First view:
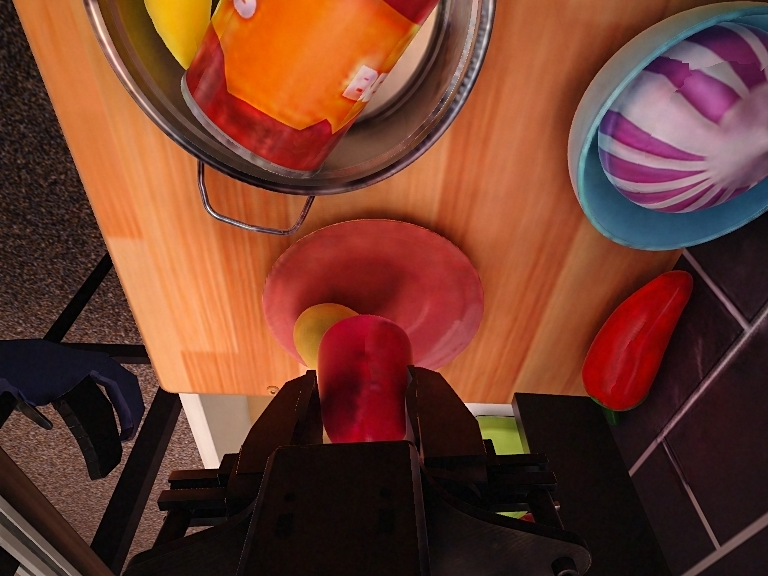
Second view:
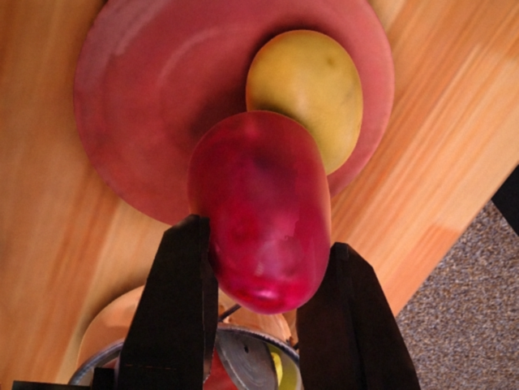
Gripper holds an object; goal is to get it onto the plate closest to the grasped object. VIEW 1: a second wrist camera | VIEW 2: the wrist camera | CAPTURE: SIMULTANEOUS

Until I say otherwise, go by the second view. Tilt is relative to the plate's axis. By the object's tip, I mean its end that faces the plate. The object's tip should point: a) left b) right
a
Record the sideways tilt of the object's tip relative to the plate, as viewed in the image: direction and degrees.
Right, 2°
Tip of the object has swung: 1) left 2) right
2
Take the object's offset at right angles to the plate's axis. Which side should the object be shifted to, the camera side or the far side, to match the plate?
The camera side, 4.9 mm.
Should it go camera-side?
Yes.
